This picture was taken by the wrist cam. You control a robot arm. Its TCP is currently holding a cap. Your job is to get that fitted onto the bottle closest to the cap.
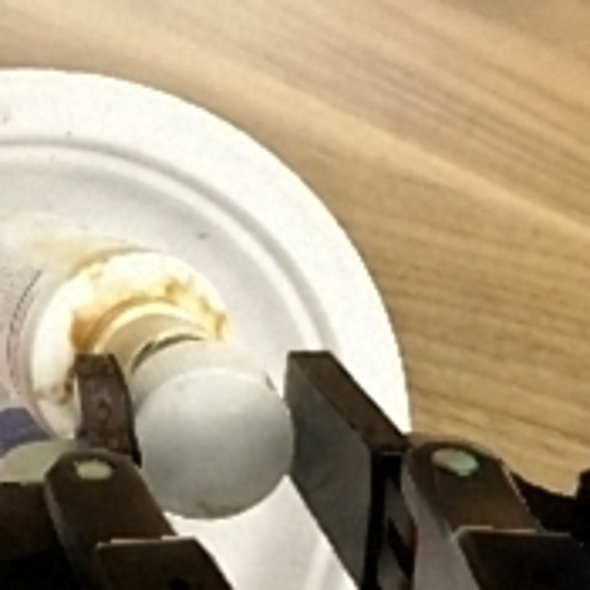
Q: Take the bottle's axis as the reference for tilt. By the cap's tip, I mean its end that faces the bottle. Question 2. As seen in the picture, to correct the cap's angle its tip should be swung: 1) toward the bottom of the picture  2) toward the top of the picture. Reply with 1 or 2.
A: 1
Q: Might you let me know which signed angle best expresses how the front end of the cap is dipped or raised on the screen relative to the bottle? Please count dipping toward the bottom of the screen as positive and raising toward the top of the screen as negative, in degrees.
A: -8°
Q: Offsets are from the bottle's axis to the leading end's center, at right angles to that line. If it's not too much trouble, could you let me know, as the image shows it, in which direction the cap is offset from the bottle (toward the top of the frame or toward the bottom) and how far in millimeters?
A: Toward the bottom of the frame, 2.9 mm
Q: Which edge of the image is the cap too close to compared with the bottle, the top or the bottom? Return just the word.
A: bottom
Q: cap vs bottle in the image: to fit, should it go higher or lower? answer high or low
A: high
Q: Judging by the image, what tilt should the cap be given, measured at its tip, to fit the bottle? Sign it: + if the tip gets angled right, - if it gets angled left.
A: -13°
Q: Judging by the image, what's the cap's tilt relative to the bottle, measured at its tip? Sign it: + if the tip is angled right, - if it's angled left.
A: 13°
